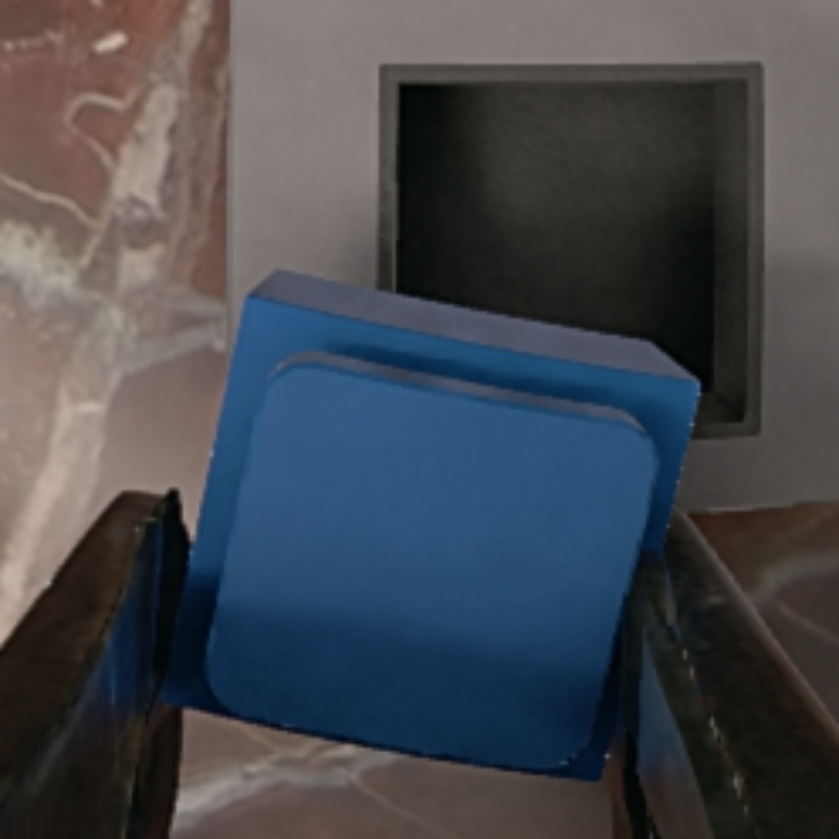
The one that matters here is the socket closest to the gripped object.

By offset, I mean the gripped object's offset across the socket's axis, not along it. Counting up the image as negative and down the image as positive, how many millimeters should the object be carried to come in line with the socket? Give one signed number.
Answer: -18 mm
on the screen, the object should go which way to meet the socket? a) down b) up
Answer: b
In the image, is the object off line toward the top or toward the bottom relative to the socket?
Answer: Toward the bottom
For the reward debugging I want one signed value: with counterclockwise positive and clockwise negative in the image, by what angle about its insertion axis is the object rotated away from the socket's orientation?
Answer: -11°
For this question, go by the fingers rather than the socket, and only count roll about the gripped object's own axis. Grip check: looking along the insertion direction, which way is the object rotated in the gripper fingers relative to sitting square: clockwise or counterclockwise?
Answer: Clockwise
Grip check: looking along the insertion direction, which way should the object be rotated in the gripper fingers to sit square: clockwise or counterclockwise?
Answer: Counterclockwise
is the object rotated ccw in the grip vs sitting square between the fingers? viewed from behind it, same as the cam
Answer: no
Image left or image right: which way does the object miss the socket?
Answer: Image left
